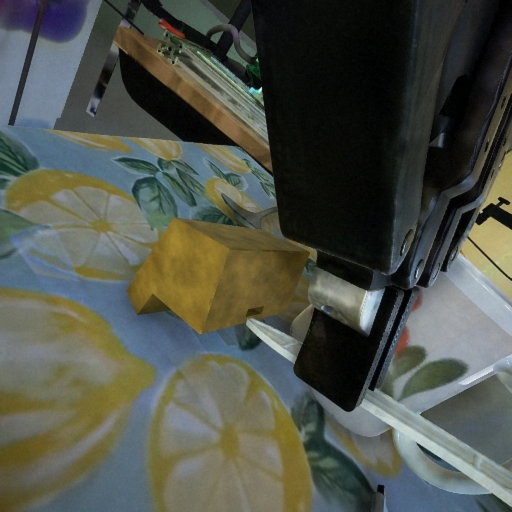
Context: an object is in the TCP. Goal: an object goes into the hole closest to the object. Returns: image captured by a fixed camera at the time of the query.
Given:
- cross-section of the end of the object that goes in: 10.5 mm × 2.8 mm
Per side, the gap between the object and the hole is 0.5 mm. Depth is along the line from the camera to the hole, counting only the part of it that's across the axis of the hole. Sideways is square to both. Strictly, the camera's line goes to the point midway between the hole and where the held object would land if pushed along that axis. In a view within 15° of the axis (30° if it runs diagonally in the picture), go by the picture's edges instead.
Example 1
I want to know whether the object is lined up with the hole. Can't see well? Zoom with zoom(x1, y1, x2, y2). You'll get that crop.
zoom(220, 270, 330, 380)
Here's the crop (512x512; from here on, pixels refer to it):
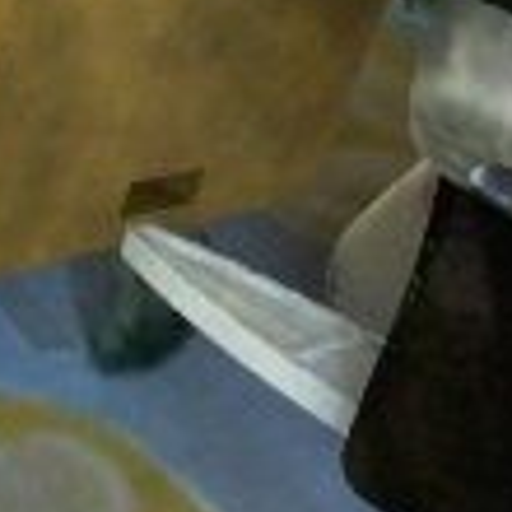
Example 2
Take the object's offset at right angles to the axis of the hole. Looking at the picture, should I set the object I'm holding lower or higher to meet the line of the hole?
higher
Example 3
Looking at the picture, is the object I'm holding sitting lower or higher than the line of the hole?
lower
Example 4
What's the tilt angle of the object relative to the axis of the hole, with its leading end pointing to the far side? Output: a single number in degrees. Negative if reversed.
+7
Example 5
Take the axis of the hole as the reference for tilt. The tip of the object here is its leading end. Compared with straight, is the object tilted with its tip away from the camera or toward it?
It's tilted with its tip away from the camera.
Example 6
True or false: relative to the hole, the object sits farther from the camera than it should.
False
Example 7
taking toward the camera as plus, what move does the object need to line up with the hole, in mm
-1.8 mm
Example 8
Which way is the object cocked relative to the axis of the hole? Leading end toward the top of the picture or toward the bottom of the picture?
Down
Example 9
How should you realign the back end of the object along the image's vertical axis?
Tilt it down
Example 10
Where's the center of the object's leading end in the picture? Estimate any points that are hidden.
x=130, y=235
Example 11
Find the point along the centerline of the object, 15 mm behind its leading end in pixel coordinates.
x=255, y=315
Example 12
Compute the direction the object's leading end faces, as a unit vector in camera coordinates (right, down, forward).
[-0.71, -0.30, 0.64]
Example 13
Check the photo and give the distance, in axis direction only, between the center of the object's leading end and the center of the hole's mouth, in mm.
0.6 mm
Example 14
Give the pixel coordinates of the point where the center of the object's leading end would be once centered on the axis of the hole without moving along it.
x=168, y=196
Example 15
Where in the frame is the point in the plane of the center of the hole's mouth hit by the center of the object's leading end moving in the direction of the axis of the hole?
x=125, y=231
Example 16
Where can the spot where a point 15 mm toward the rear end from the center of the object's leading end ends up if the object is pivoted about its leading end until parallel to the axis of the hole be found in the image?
x=258, y=328
